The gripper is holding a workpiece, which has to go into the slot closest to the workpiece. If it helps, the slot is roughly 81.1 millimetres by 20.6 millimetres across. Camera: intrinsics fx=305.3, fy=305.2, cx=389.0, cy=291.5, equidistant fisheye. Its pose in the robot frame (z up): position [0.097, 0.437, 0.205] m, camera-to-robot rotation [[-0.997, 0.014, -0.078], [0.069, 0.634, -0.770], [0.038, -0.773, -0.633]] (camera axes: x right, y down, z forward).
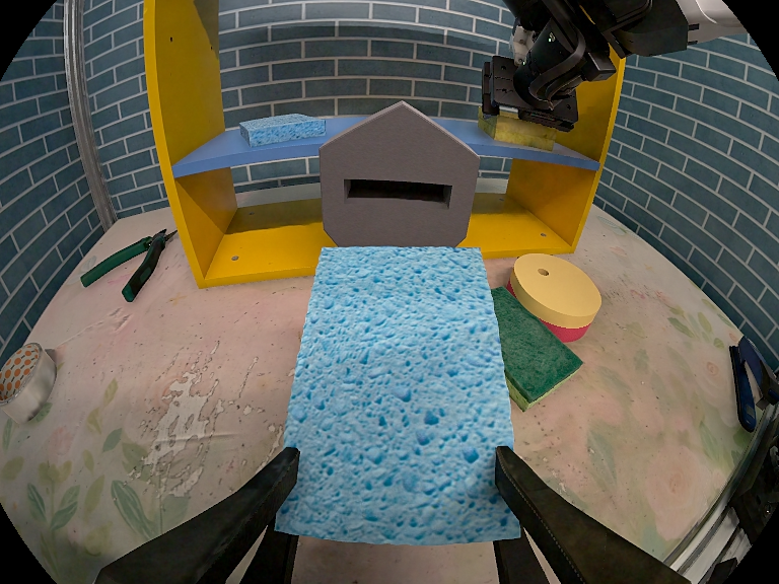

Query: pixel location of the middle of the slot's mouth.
(397, 193)
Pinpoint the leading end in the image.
(400, 255)
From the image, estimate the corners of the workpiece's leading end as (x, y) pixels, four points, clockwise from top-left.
(321, 246), (479, 246), (474, 266), (326, 266)
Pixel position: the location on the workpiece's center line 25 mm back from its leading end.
(400, 297)
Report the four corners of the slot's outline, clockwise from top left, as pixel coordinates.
(343, 178), (452, 185), (448, 209), (344, 203)
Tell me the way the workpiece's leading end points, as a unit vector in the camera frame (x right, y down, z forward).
[0.03, -0.79, 0.62]
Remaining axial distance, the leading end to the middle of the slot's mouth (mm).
94.3 mm
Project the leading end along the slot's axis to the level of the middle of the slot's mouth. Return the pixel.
(400, 188)
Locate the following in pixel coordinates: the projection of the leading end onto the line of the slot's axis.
(396, 263)
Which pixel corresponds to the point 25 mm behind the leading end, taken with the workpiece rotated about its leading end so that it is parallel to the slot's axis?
(400, 288)
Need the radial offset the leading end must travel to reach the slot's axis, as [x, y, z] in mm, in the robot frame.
[1.8, -0.2, -4.4]
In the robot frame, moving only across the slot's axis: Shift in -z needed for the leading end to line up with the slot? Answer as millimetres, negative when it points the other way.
4.4
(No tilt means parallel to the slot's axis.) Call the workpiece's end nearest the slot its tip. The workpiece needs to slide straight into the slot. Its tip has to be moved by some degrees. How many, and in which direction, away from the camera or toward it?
13 degrees, away from the camera.
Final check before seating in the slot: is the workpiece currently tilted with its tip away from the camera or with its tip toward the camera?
It is tilted with its tip 13° toward the camera.
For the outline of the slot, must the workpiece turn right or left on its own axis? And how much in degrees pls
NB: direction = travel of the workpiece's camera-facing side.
4 deg right
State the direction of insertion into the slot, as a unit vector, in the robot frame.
[-0.10, -1.00, 0.00]
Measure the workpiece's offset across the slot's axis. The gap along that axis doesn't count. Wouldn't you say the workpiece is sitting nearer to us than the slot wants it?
Yes
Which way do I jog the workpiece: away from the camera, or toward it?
away
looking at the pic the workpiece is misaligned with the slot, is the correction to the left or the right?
to the left
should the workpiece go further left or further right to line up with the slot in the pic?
further left
